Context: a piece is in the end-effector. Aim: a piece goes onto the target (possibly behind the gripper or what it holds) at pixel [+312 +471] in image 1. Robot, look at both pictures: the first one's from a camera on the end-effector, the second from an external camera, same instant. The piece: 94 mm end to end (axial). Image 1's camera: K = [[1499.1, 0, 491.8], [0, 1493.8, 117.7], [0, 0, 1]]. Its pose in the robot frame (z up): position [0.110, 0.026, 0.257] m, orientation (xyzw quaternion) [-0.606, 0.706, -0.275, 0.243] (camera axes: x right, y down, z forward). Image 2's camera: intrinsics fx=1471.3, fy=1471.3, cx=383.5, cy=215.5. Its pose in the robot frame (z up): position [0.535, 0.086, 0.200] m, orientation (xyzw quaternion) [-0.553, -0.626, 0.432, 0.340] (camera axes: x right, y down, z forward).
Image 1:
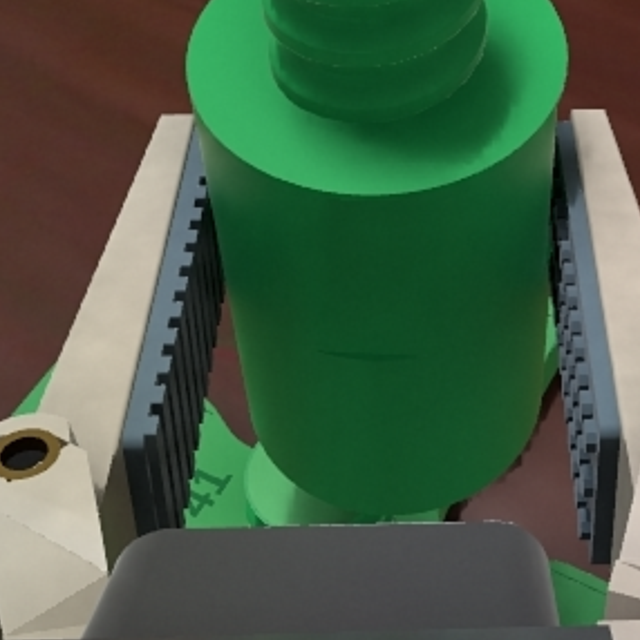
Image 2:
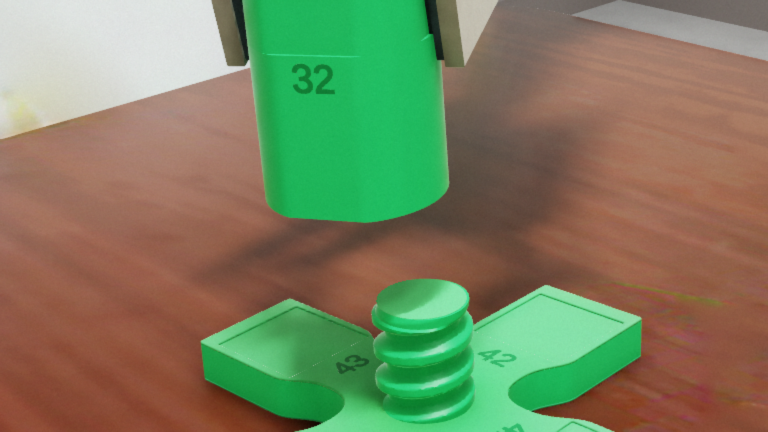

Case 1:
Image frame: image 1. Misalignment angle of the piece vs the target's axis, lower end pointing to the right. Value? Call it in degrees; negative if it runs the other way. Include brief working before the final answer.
Lower end at [396, 382]
50 mm back along its center line: [383, 151]
If it were straight, that would be at [372, 151]
The difference has a component of 11.1 px to the right
At about 8.41 px/mm, that's 11.1 / 8.41 = 1.3 mm
Its top leans asin(1.3 / 50) = 1° that way, so its lower end points to the left
=> -1

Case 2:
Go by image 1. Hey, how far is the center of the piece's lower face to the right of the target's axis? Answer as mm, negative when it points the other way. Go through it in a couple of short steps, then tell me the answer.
Lower end at [396, 382], target at [312, 471]
Gap along the axis ≈ 26.4 mm
Pushed straight on, it lands at [405, 475]
Its miss has a component of 91.5 px to the right
Scale that way ≈ 6.44 px/mm
Offset = 91.5 / 6.44 = 14.2 mm
=> +14.2

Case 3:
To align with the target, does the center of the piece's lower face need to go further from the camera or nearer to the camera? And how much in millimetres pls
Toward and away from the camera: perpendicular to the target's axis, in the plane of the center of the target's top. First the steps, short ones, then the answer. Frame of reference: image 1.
Image 1: lower end at [396, 382], target at [312, 471]
Image 2: lower end at [357, 187], target at [422, 298]
Let g be the gap along the axis, d the offset away from image 1's camera, and s the offset to the right in image 1
s ≈ 14.2 mm
In image 1 it looks 9.7 mm out along the axis: 0.51 g + 0.86 d - 0.05 s = 9.7
In image 2 it looks 25.9 mm out along the axis: 0.89 g - 0.44 d + 0.05 s = 25.9
Solving: g = 26.5 mm, d = -3.6 mm
=> Further, 3.6 mm

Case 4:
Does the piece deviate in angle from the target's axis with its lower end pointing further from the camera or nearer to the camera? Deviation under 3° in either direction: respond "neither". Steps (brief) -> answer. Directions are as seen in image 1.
If it were straight, the piece would be seen about 33° from end-on
It's seen about 33° from end-on
Its top leans 33 - 33 = 0°
=> neither
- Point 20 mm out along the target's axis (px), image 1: [299, 402]
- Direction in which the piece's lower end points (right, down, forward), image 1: [-0.02, 0.68, 0.73]
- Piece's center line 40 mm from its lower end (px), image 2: [341, 17]
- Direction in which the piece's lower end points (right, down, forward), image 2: [0.08, 0.92, 0.38]
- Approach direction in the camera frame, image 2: [0.05, 0.92, 0.39]
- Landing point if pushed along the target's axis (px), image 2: [363, 291]
